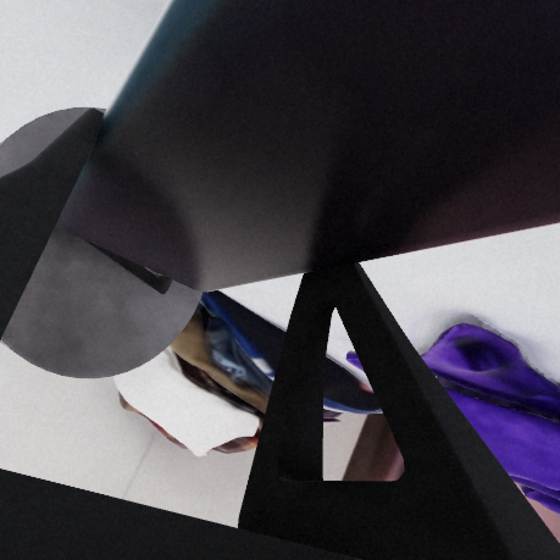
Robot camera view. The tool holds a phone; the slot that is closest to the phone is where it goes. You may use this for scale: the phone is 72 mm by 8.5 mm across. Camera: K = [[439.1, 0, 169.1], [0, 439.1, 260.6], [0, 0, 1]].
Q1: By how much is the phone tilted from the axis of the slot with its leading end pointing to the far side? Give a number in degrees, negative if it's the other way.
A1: 11.3
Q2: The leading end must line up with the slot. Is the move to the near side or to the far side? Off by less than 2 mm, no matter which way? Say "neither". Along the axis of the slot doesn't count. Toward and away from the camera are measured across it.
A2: Near side
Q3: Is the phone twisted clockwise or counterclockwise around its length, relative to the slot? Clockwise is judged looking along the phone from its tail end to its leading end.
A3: Counterclockwise
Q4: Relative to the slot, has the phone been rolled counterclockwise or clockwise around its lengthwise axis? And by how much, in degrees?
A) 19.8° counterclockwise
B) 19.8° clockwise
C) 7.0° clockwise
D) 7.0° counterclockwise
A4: D
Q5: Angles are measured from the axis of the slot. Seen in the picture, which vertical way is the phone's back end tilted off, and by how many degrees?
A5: Up, 10.5°
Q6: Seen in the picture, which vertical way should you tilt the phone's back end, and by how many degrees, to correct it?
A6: Down, 10.5°
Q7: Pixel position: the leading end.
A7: x=131, y=251
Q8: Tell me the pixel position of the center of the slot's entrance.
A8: x=109, y=244
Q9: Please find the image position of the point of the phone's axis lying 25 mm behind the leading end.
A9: x=153, y=239
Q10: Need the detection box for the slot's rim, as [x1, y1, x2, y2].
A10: [33, 184, 171, 294]
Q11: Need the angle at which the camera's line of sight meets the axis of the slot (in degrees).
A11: 27.2
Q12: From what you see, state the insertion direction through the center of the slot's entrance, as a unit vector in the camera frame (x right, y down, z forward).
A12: [-0.57, -0.03, 0.82]
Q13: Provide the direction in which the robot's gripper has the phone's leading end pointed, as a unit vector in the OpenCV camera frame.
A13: [-0.40, 0.16, 0.91]
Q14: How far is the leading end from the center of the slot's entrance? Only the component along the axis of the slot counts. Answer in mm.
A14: 10.2 mm
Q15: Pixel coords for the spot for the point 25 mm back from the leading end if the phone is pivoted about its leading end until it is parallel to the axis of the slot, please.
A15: x=166, y=252
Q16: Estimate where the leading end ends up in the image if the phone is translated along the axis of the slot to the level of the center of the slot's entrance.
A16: x=119, y=251
